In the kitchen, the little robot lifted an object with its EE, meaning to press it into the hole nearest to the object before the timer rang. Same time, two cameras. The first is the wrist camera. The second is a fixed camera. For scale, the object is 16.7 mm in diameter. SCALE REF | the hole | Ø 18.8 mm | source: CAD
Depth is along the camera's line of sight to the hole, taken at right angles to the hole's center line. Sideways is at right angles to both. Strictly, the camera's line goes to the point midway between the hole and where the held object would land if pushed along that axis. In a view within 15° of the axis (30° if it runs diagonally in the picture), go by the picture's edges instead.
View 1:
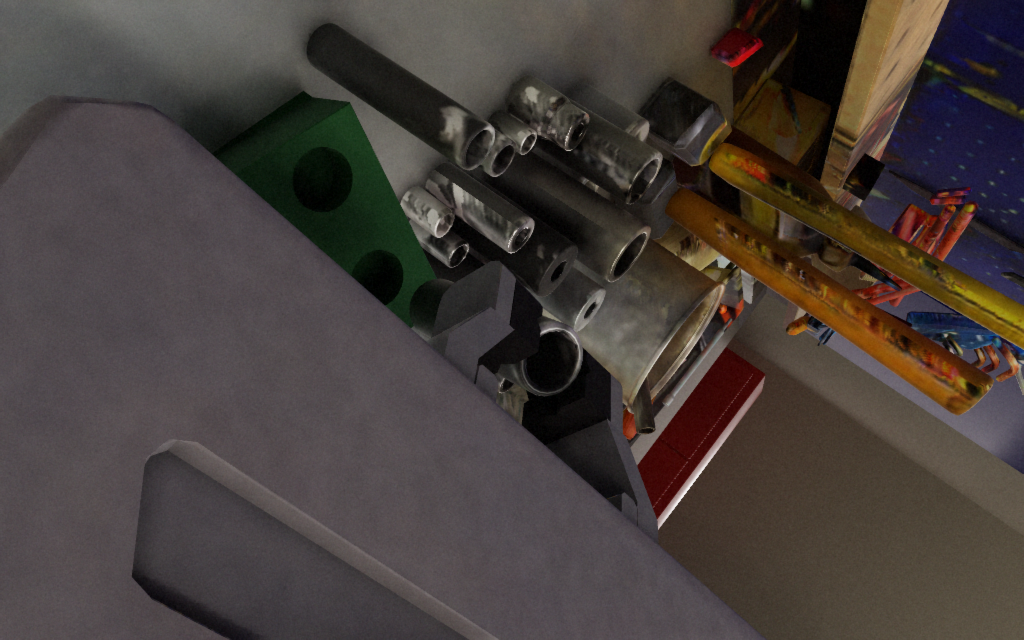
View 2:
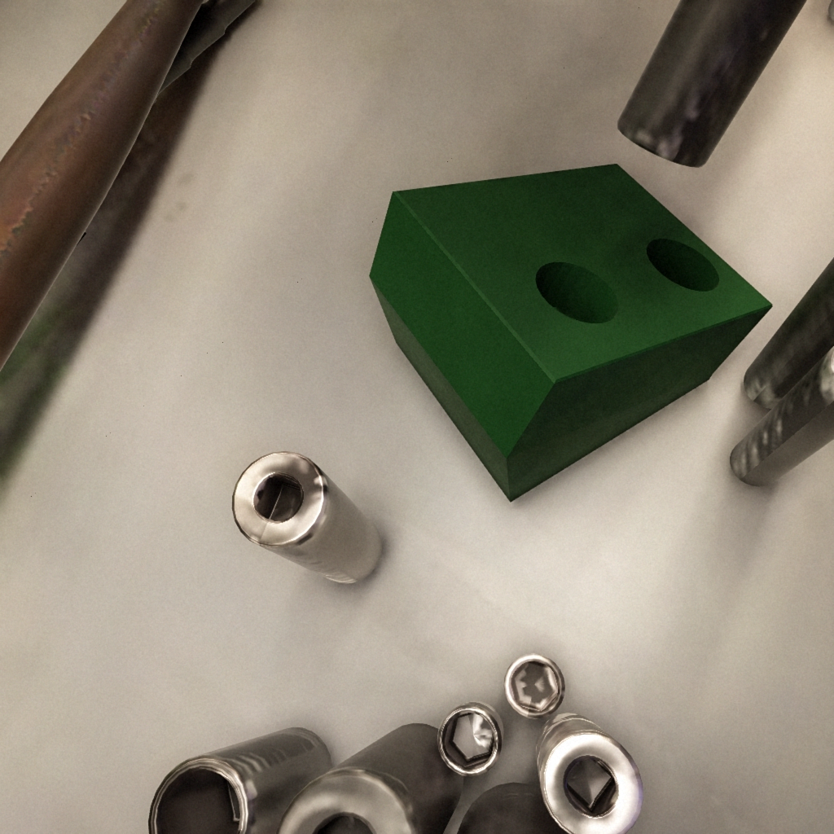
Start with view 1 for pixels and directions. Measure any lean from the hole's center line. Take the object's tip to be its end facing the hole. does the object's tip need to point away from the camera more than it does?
no

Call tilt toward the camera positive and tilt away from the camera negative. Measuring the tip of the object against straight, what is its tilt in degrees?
-11°
